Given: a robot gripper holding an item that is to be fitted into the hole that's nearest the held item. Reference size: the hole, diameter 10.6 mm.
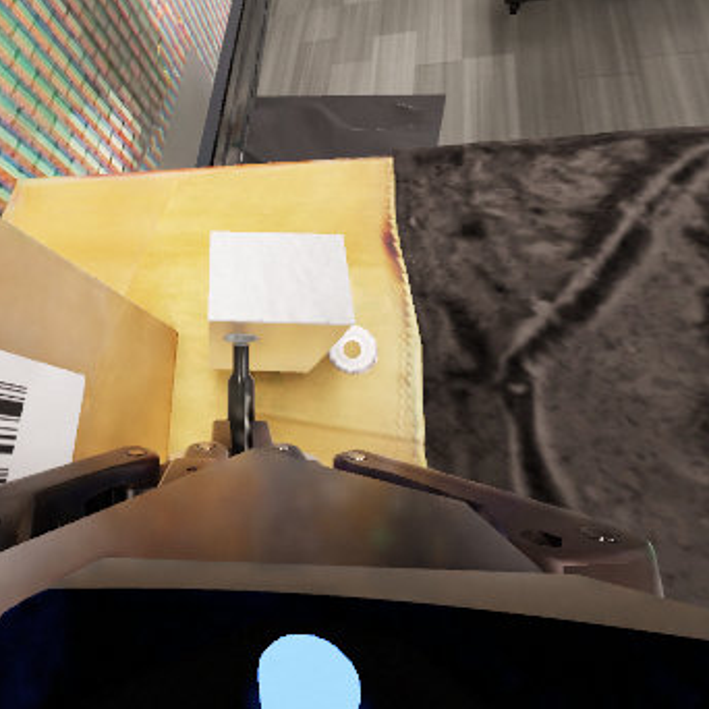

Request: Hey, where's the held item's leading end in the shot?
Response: (241, 344)
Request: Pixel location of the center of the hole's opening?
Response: (240, 338)
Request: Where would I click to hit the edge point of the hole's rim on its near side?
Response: (240, 334)
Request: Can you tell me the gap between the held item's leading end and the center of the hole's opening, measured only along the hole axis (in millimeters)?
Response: 2.0
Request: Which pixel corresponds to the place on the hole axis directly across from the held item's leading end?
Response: (241, 343)
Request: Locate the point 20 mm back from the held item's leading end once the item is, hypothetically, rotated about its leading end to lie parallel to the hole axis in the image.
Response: (241, 402)
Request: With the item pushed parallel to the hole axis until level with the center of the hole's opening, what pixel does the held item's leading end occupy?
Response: (240, 338)
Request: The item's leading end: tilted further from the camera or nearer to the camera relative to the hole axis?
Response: nearer
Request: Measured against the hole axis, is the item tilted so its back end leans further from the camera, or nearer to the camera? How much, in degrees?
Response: 26 degrees further
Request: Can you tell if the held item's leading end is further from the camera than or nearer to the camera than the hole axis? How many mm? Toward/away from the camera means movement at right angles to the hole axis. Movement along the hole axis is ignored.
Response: Can't tell exactly from this view: probably between 4.0 mm nearer and 9.0 mm further. A closer look or another angle would help.
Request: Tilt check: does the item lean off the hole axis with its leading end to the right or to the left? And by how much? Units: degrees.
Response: 1 degree right
